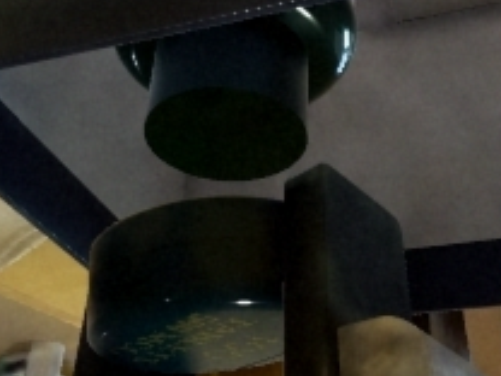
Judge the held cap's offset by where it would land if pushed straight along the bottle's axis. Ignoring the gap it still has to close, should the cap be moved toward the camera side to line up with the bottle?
No

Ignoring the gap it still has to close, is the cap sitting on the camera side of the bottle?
Yes

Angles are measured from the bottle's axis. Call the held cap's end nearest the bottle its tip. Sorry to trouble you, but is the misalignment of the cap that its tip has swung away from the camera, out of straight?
No

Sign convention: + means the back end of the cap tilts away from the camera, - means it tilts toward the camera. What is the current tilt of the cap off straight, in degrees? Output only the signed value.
+4

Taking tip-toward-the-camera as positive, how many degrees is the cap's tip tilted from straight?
4 degrees

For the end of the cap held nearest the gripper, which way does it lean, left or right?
right
